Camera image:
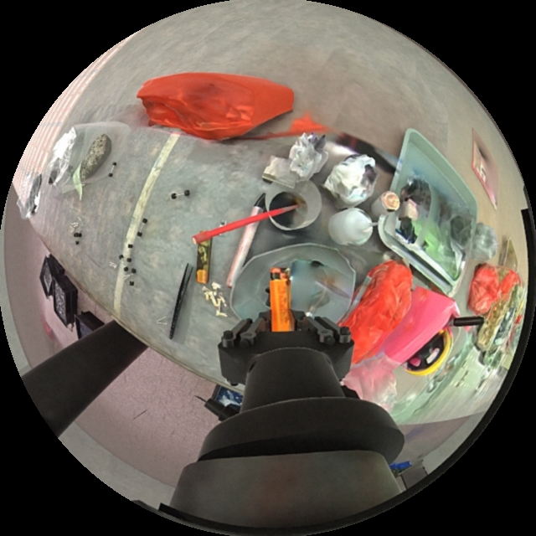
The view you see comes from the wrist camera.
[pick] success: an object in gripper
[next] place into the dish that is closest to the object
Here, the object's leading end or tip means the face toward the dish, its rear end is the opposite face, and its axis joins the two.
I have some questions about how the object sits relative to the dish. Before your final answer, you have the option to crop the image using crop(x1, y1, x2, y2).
crop(120, 130, 420, 430)
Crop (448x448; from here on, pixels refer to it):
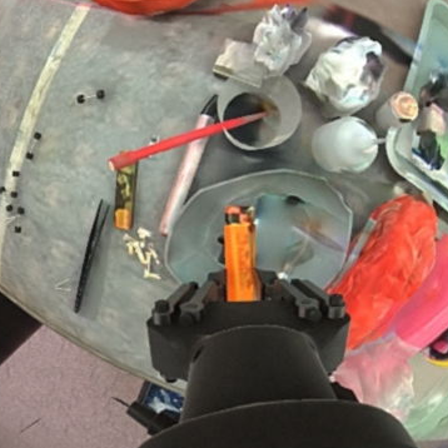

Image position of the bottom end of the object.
(239, 254)

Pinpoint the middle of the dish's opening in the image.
(261, 245)

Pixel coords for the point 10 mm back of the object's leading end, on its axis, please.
(240, 258)

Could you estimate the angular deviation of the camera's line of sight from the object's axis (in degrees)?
18.7

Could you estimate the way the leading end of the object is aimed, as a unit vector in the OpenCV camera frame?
[0.03, -0.15, 0.99]

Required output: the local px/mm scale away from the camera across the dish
1.1

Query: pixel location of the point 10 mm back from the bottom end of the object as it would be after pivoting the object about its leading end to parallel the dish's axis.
(240, 258)

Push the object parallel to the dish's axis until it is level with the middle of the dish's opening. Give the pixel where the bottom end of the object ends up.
(239, 251)

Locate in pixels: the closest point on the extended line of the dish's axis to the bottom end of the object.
(263, 248)

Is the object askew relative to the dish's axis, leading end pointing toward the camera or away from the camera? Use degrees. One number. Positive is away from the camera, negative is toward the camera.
0.0
